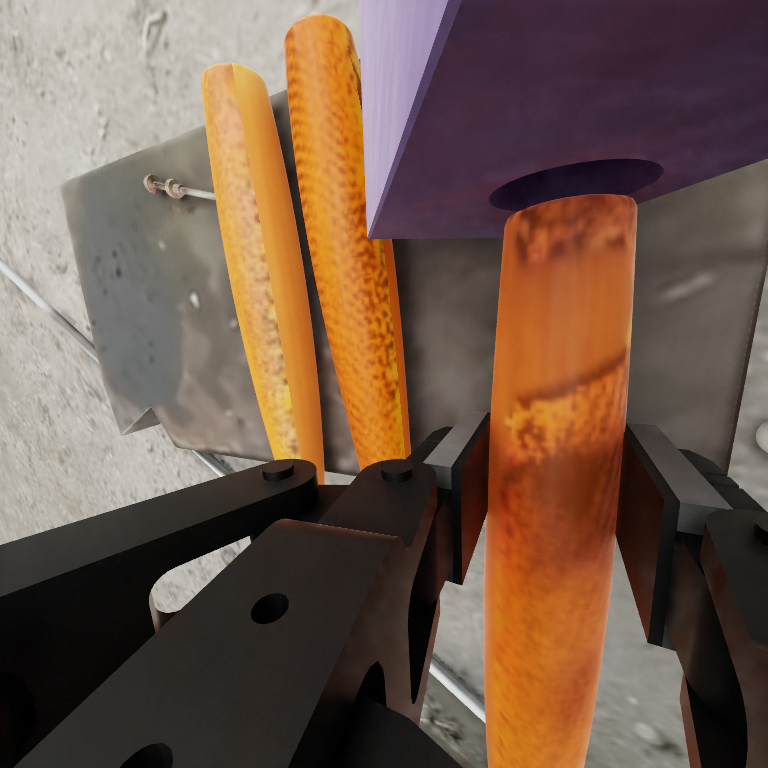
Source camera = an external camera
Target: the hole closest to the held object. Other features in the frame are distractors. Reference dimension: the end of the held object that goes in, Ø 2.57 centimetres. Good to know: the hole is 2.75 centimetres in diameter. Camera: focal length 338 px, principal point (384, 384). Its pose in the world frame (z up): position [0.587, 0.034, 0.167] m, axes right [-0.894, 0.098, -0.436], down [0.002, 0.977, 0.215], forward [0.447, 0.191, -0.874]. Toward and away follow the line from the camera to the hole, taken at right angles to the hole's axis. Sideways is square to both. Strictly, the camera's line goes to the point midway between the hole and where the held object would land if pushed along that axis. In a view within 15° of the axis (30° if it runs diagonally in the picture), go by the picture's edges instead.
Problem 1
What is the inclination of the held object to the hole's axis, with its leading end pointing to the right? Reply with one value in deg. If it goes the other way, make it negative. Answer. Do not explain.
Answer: -1

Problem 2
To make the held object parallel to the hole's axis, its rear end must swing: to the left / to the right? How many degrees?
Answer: 1 degree left

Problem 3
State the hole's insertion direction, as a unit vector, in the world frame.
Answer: [-0.08, -1.00, 0.00]

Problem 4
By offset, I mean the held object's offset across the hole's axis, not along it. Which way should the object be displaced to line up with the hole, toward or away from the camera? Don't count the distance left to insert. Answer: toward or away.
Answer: toward

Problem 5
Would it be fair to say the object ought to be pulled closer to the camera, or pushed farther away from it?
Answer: pulled

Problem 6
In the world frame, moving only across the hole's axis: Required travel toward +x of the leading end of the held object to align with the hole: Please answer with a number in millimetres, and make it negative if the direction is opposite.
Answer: 0.2

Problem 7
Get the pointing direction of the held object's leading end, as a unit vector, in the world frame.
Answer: [-0.06, -1.00, 0.00]
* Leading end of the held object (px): (566, 210)

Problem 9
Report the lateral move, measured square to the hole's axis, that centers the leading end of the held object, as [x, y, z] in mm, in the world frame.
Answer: [0.2, 0.0, 4.1]
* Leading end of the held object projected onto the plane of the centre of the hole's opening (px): (567, 196)

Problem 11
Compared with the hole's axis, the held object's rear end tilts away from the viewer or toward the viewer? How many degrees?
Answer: 0 degrees

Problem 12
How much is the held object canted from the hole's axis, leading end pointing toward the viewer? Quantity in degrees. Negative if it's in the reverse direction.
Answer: 0
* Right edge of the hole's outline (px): (661, 175)

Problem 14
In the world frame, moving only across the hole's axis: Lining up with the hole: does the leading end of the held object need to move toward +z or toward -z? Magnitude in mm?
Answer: 4.1 mm +z
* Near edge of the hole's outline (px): (569, 164)
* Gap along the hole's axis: 2.4 mm
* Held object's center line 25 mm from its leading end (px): (557, 338)
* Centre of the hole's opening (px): (567, 190)
